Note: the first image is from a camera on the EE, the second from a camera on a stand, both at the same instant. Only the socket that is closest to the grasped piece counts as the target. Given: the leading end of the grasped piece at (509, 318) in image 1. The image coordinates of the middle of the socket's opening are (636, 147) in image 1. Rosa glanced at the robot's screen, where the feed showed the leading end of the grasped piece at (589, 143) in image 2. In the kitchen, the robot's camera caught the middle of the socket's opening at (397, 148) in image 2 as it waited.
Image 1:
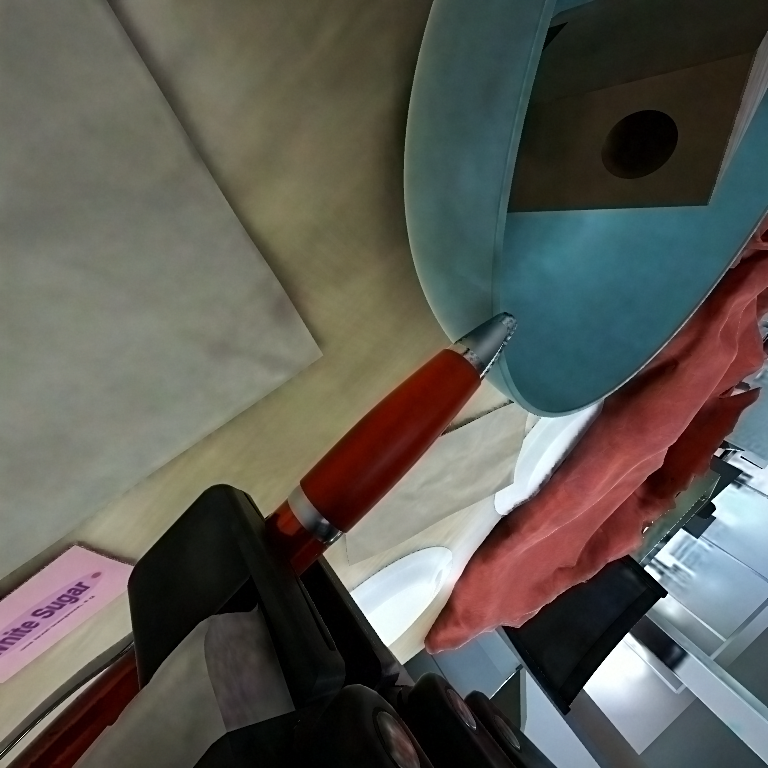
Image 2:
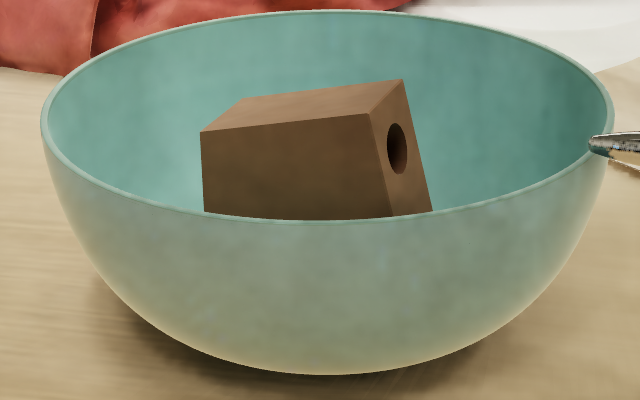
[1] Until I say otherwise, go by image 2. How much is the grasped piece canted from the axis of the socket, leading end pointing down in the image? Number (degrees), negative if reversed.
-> -11
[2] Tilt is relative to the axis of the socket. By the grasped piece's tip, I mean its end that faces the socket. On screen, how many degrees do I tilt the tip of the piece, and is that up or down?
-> 11°, down
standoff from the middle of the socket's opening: 54 mm
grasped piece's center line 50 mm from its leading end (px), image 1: (332, 497)
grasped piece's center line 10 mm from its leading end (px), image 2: (627, 147)
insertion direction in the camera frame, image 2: [-0.90, 0.07, 0.44]
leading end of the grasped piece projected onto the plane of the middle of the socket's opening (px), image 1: (612, 161)
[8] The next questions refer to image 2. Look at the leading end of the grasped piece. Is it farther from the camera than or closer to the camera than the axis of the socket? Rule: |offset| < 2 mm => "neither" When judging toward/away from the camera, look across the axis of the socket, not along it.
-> farther
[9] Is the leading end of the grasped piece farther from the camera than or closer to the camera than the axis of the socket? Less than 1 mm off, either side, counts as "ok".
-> farther
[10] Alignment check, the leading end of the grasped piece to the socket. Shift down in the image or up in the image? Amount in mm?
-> up, 4 mm
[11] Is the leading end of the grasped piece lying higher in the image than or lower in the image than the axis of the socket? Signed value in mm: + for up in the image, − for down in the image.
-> -4
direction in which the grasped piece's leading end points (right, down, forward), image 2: [-0.91, -0.11, 0.40]
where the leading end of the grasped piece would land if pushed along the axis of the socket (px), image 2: (403, 160)
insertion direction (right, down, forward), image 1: [0.58, -0.78, 0.25]
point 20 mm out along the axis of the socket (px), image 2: (464, 142)
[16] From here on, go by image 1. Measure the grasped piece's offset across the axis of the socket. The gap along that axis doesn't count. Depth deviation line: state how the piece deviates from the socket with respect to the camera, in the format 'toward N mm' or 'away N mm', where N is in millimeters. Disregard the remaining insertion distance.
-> away 5 mm
